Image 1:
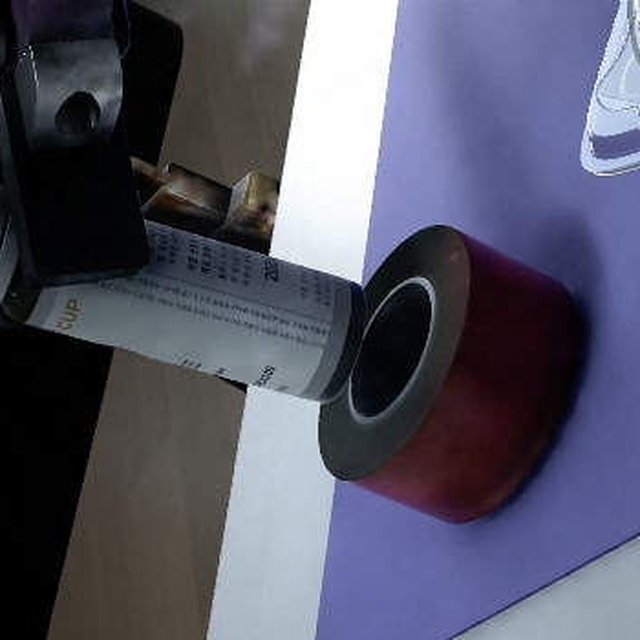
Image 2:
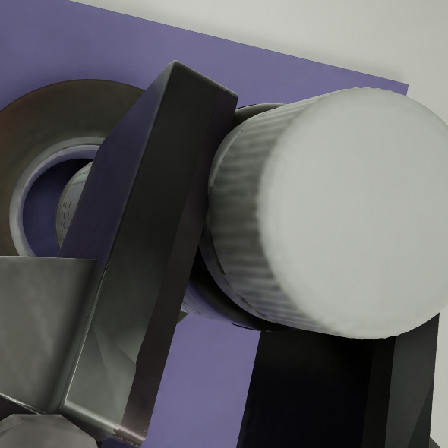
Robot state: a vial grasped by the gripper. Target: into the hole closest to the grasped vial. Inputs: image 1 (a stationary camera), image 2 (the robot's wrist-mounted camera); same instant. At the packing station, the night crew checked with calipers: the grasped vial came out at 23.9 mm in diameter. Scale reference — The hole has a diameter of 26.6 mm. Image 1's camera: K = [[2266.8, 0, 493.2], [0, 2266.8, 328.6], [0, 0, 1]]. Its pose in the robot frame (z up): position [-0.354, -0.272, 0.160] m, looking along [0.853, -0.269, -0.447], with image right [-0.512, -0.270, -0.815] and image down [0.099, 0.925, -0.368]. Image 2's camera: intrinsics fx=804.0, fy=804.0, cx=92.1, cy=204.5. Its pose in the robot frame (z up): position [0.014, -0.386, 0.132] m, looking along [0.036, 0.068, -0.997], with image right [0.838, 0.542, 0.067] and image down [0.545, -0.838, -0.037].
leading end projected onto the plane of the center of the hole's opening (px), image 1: (377, 358)
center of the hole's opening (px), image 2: (90, 216)
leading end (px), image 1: (345, 344)
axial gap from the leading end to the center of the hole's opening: 7 mm
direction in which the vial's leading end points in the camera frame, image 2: [-0.24, 0.03, 0.97]

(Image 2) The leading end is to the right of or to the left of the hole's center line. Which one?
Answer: right
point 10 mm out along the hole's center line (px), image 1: (345, 330)
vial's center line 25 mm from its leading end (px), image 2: (164, 221)

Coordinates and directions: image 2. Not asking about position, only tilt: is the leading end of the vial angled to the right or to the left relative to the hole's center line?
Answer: left

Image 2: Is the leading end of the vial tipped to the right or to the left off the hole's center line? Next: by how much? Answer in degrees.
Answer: 10° left
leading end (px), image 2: (118, 223)
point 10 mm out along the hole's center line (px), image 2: (94, 214)
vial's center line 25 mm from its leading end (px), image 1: (220, 309)
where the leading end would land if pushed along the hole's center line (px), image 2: (114, 223)

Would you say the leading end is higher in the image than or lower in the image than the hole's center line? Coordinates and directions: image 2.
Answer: lower

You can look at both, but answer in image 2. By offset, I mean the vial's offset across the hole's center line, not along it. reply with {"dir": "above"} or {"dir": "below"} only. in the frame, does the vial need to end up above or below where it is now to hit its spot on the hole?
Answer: {"dir": "above"}
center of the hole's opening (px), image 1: (390, 350)

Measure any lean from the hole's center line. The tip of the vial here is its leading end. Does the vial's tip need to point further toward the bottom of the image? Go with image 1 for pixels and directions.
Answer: Yes
